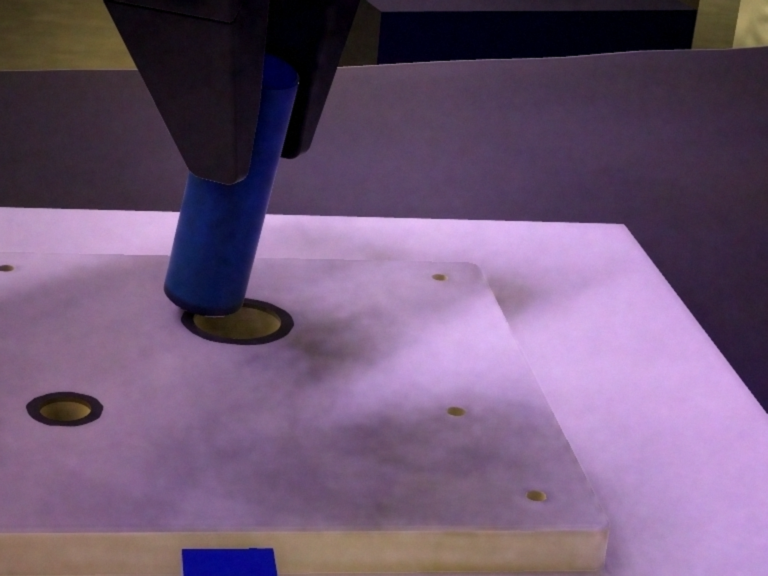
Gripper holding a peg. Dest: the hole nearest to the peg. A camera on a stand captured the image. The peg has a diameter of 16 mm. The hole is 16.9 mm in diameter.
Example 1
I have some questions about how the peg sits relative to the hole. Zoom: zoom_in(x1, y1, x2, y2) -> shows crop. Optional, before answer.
zoom_in(60, 120, 330, 390)
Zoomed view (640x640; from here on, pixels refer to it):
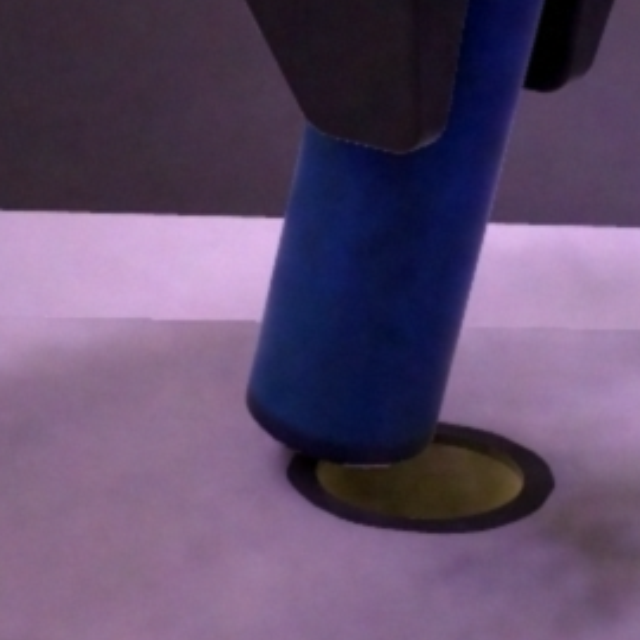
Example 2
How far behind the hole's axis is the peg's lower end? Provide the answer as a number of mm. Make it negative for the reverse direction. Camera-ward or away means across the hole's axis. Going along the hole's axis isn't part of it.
+4.3
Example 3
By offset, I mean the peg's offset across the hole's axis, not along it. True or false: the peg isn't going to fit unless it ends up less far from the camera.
True
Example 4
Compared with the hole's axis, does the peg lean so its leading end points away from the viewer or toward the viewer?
away
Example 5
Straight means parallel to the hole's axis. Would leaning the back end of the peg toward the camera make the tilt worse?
Yes
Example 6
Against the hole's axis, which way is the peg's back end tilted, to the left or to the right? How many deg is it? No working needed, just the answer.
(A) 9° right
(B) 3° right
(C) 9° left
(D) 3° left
A
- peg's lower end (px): (339, 417)
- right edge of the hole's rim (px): (525, 479)
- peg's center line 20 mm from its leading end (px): (388, 209)
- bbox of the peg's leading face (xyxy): [244, 365, 433, 470]
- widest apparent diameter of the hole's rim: 207 px
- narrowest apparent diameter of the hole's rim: 86 px
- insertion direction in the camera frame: [-0.08, 0.92, 0.39]
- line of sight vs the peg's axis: 59°
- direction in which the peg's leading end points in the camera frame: [-0.25, 0.84, 0.48]
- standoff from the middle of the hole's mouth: 2.9 mm
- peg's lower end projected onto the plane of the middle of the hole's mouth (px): (338, 449)
